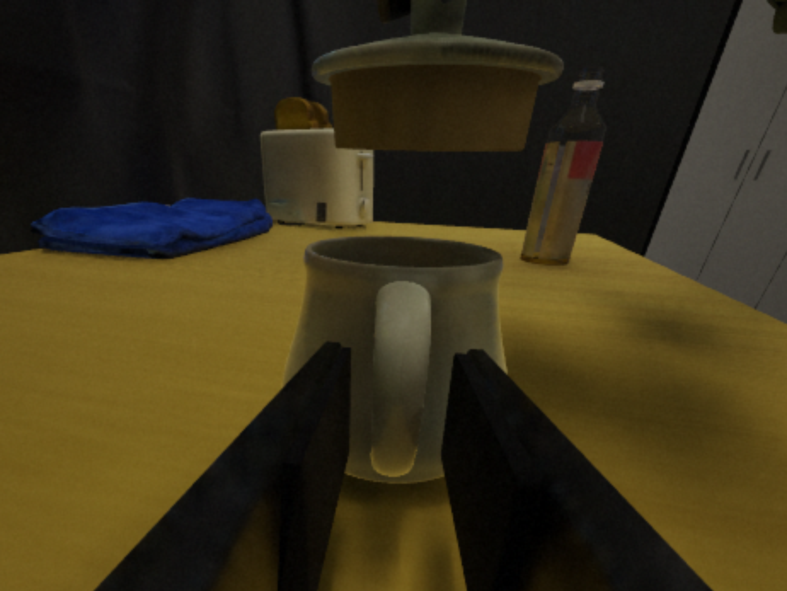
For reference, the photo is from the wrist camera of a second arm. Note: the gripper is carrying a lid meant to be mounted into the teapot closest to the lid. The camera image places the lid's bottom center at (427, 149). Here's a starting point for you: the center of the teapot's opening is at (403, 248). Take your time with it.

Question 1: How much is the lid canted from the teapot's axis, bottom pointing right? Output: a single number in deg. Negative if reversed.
1

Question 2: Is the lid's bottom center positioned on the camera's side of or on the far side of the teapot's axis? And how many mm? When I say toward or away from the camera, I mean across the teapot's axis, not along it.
Unclear from this view: somewhere between 10.0 mm to the camera's side and 5.0 mm to the far side. A closer look or another angle would help.

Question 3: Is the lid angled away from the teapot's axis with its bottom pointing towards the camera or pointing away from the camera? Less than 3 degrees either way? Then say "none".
Away

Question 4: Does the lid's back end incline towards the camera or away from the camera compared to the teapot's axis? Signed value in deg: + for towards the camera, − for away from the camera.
4

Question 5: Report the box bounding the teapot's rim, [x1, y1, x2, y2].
[311, 236, 496, 267]

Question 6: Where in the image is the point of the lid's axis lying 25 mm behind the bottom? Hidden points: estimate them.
(436, 25)

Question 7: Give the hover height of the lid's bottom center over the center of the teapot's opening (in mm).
26.5 mm

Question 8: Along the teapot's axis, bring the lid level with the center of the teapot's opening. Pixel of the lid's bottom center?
(418, 249)

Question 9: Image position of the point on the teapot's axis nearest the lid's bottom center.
(409, 148)
